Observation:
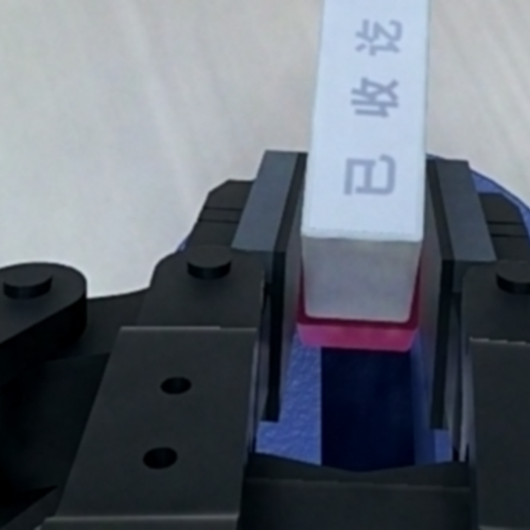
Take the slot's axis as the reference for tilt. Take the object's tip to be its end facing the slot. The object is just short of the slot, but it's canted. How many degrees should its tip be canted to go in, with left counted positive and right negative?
+2°
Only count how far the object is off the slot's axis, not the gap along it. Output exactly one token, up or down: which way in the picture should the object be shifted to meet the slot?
down
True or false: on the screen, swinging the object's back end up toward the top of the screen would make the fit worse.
False
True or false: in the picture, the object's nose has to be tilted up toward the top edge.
False
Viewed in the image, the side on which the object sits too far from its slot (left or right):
Left
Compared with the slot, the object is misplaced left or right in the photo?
Left
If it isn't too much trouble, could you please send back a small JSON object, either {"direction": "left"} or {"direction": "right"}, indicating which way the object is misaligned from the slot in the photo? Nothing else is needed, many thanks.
{"direction": "left"}
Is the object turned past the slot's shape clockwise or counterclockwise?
clockwise
